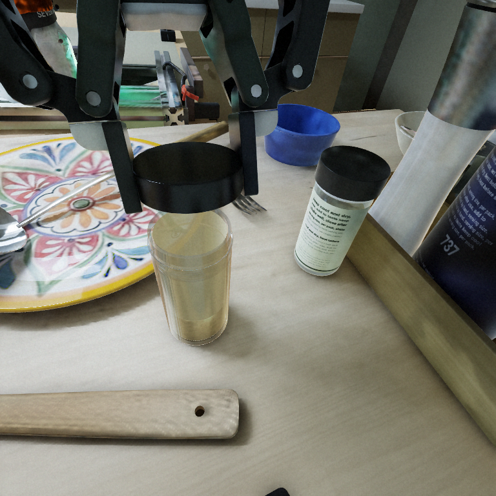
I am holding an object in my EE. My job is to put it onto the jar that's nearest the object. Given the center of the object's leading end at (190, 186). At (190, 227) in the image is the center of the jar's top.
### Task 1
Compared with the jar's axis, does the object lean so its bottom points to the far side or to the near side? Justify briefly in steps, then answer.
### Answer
If it were straight, the object would be seen about 55° from end-on
It's seen about 63° from end-on
Its upper end leans 63 - 55 = 8° to the far side, so its bottom points to the near side
Answer: near side
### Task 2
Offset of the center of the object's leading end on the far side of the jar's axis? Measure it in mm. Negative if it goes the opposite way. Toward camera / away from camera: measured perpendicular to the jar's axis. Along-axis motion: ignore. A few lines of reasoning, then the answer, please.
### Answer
Bottom at (190, 186), jar at (190, 227)
Gap along the axis ≈ 26.4 mm
Pushed straight on, it lands at (193, 226)
Its miss has a component of 0.9 px to the far side
Scale that way ≈ 1.23 px/mm
Offset = 0.9 / 1.23 = 0.7 mm
Answer: 0.7
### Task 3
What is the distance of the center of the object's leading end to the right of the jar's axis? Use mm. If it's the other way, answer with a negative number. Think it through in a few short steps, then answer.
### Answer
Bottom at (190, 186), jar at (190, 227)
Gap along the axis ≈ 26.4 mm
Pushed straight on, it lands at (193, 226)
Its miss has a component of 3.6 px right
Scale that way ≈ 1.85 px/mm
Offset = 3.6 / 1.85 = 1.9 mm
Answer: 1.9
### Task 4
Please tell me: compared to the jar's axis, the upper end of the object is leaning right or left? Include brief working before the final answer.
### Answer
Bottom at (190, 186)
10 mm back along its center line: (188, 166)
If it were straight, that would be at (189, 167)
The difference has a component of 0.6 px left
At about 2.21 px/mm, that's 0.6 / 2.21 = 0.3 mm
Its upper end leans asin(0.3 / 10) = 2° that way, so its bottom points right
Answer: left
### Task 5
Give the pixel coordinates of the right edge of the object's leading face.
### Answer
(242, 182)
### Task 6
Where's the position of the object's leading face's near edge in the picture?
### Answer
(193, 214)
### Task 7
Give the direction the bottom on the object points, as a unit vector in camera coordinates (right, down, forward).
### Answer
[-0.03, 0.77, 0.63]
